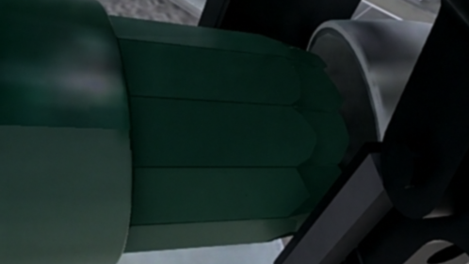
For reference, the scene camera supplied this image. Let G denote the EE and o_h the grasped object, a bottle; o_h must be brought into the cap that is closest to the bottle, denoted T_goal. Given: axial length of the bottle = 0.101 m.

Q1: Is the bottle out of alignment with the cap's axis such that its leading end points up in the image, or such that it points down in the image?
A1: down
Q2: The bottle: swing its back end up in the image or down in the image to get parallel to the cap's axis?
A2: down
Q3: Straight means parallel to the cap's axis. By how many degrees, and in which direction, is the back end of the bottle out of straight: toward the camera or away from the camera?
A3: 9°, toward the camera
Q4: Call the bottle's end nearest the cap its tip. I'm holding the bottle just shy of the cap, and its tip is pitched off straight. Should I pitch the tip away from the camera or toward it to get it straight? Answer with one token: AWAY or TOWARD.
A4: TOWARD
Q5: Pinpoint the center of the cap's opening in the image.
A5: (339, 137)
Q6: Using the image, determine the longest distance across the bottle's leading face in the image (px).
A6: 178 px
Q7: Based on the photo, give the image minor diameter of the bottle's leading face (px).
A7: 78 px
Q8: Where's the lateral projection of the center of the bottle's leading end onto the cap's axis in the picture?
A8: (307, 141)
